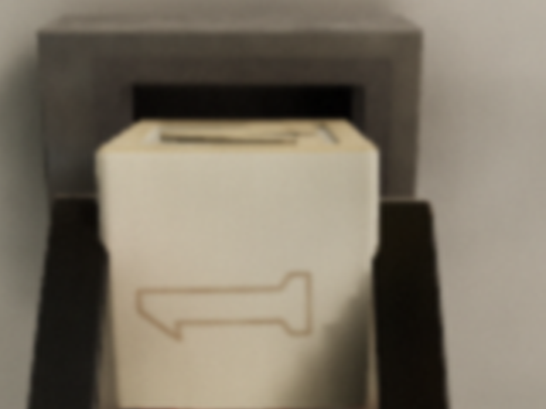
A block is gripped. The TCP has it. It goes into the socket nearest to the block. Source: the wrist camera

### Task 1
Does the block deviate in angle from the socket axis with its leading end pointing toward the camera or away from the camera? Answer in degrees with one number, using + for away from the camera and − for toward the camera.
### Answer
9
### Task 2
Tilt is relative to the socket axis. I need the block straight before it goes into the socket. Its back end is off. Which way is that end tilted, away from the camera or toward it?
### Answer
Toward the camera.
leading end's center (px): [243, 224]
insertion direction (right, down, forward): [-0.08, -0.17, 0.98]
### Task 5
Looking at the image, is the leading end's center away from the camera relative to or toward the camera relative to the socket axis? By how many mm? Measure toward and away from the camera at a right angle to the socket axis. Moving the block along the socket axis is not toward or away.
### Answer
2 mm away
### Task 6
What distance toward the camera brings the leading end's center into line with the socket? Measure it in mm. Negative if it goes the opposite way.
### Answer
2
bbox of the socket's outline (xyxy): [119, 82, 365, 306]
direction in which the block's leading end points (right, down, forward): [-0.06, -0.02, 1.00]
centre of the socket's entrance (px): [243, 201]
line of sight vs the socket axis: 20 deg
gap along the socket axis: 5 mm
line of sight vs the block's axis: 13 deg
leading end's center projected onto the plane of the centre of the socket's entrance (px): [243, 211]
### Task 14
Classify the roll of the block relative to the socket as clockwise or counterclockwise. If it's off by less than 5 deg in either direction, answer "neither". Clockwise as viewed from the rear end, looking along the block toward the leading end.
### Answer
neither
